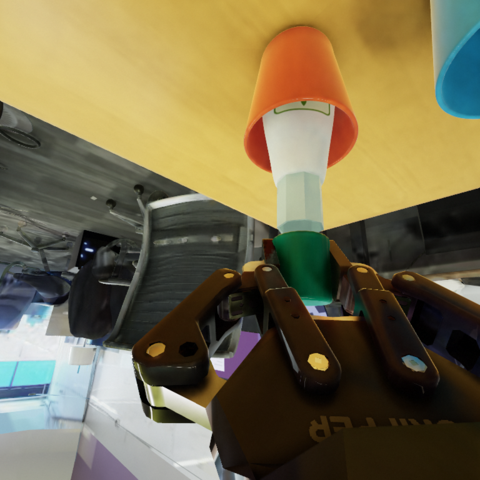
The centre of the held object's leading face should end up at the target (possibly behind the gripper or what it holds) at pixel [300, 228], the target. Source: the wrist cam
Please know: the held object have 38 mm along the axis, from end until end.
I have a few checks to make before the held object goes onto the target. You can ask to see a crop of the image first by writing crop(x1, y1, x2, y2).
crop(230, 180, 380, 330)
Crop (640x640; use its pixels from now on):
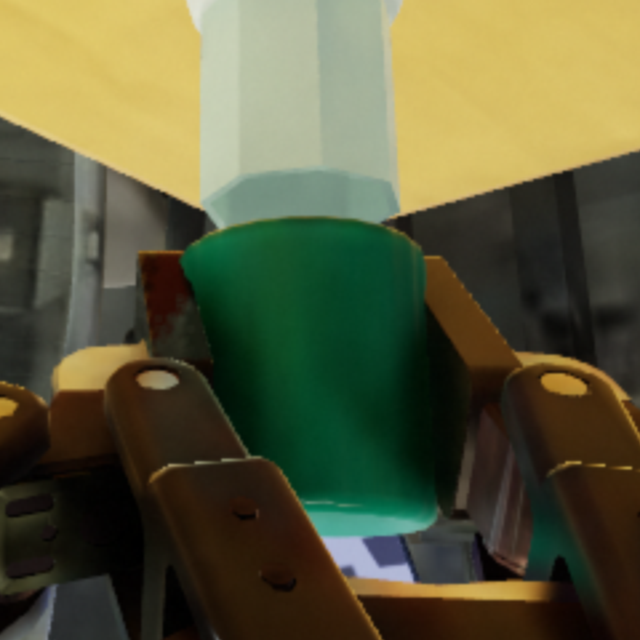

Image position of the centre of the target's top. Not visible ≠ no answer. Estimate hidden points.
[299, 208]

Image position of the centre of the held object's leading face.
[298, 256]

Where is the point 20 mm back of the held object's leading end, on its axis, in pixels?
[302, 391]

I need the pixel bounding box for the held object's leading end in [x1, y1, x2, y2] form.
[179, 211, 423, 292]

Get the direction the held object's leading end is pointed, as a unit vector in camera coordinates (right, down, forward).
[0.05, -0.94, 0.34]

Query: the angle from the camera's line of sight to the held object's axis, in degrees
70

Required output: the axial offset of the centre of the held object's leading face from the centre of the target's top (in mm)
7.3

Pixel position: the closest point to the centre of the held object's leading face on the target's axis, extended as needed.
[300, 254]

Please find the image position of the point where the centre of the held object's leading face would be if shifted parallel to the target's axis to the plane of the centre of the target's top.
[297, 209]

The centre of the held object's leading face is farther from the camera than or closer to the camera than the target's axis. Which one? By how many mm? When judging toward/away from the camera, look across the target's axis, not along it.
0.5 mm farther

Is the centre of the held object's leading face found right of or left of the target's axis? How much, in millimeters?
0.4 mm left
